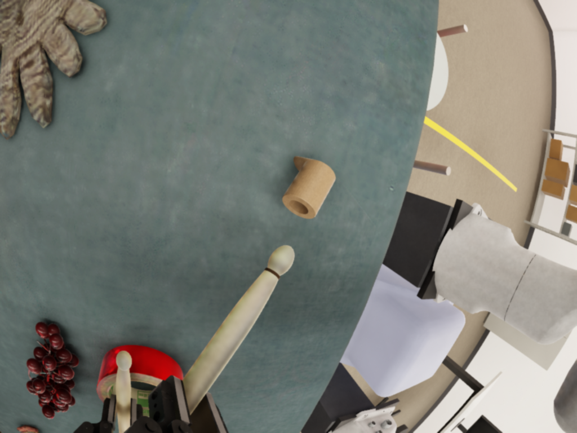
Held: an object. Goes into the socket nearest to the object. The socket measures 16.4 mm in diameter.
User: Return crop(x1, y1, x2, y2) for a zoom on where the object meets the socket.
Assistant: crop(200, 140, 370, 310)
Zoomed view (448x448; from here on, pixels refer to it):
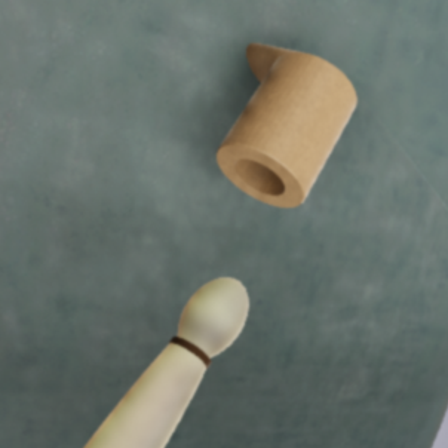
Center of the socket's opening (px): (259, 177)
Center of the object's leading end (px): (237, 281)
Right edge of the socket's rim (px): (284, 192)
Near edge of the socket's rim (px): (265, 166)
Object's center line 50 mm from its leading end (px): (126, 446)
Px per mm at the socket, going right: 3.5
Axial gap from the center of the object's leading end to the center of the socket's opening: 33.5 mm
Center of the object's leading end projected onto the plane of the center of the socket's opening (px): (295, 180)
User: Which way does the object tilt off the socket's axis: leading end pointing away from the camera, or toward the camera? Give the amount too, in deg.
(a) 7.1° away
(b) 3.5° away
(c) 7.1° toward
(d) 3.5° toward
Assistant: b
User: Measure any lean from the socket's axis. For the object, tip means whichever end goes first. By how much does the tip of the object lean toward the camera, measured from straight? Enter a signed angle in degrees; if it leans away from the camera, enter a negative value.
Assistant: -3.5°
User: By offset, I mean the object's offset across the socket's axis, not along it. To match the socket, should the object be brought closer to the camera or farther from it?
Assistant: Farther
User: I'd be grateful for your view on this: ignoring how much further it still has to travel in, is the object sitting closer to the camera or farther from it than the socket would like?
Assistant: closer
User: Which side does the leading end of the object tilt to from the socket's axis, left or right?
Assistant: Right
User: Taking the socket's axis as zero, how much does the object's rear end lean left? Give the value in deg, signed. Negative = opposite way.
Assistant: 3.2
